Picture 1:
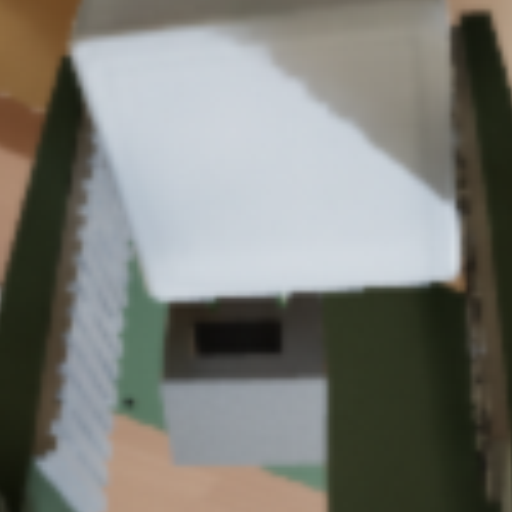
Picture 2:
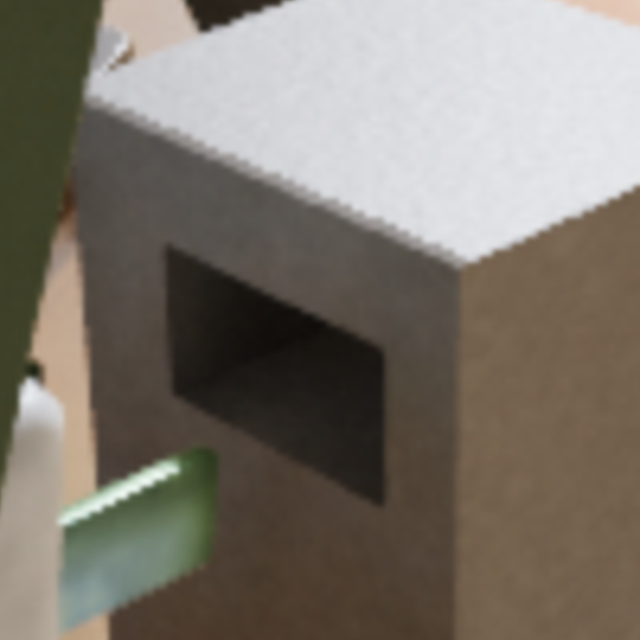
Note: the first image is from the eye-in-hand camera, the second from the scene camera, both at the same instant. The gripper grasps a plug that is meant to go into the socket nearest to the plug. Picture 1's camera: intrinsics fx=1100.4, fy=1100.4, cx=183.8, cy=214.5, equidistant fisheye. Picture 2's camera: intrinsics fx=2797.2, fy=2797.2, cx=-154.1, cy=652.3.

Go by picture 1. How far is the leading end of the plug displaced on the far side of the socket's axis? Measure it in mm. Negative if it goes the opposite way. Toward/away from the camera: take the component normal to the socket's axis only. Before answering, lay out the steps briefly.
Picture 1: leading end at (248, 297), socket at (236, 337)
Picture 2: leading end at (119, 454), socket at (271, 373)
Let g be the gap along the axis, d the offset away from picture 1's camera, and s the offset to the right in picture 1
s ≈ 2.9 mm
In picture 1 it looks 7.4 mm out along the axis: 0.7 g + 0.72 d - 0.01 s = 7.4
In picture 2 it looks 0.6 mm across the axis (down is positive): 0.85 d - 0.53 s = 0.6
Solving: g = 8.0 mm, d = 2.5 mm
Final answer: 2.5

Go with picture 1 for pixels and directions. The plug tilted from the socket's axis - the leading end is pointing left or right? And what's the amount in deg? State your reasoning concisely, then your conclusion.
Leading end at (248, 297)
50 mm back along its center line: (197, 84)
If it were straight, that would be at (232, 67)
The difference has a component of 36.2 px left
At about 6.39 px/mm, that's 36.2 / 6.39 = 5.7 mm
Its back end leans asin(5.7 / 50) = 7° that way, so its leading end points right
Final answer: 7 degrees right

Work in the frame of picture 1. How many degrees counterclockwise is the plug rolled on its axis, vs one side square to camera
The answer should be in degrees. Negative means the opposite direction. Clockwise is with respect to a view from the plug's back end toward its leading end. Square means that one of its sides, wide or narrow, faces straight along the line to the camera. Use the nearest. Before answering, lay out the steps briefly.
Across its leading end, its midline runs from (211, 299) to (286, 294)
Square to the camera, that would run from (211, 305) to (285, 288)
So it's rolled about 13° clockwise
Final answer: -13

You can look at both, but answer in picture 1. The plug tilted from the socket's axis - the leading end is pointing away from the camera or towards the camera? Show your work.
If it were straight, the plug would be seen about 46° from end-on
It's seen about 43° from end-on
Its back end leans 46 - 43 = 3° towards the camera, so its leading end points away from the camera
Final answer: away
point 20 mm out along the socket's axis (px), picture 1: (230, 259)
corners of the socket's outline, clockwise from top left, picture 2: (162, 242), (385, 349), (386, 510), (171, 393)
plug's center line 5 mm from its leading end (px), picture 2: (49, 487)
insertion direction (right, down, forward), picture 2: [0.83, -0.39, 0.40]
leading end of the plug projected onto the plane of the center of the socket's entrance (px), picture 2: (239, 399)
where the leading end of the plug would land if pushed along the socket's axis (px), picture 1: (250, 327)
